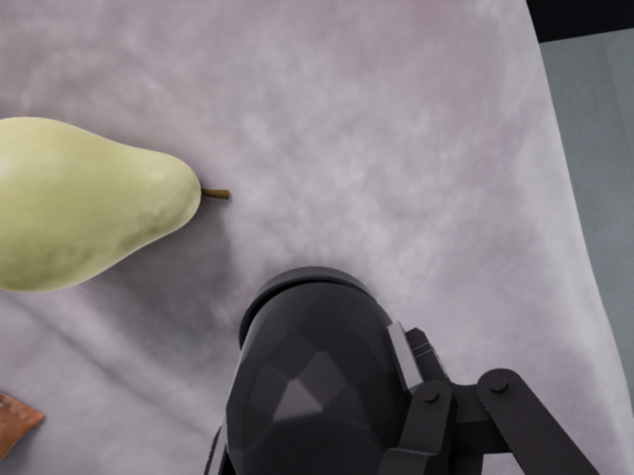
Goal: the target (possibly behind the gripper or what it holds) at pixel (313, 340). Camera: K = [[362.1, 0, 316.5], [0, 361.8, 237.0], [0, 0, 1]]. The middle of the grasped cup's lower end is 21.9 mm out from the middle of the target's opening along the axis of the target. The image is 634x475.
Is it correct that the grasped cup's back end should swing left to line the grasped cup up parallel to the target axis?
No

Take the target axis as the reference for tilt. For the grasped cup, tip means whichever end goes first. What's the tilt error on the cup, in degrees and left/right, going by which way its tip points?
4° right

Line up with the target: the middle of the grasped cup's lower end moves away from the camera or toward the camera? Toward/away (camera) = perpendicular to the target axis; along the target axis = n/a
Away

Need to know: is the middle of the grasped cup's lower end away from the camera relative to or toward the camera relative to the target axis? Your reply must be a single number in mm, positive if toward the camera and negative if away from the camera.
+9.9

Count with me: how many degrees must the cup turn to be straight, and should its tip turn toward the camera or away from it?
8 degrees, toward the camera.

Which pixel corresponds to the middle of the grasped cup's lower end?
[322, 353]

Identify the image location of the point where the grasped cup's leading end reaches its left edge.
[246, 356]

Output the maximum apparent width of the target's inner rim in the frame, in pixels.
140 px

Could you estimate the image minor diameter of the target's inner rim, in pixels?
112 px

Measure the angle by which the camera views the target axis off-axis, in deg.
39°

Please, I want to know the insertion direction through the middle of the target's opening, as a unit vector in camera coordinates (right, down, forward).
[-0.04, -0.40, 0.92]

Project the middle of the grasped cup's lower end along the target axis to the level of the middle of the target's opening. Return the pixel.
[320, 325]

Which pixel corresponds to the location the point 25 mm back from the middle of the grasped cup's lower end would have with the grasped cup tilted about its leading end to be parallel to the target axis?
[325, 393]

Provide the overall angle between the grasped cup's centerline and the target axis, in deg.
9°
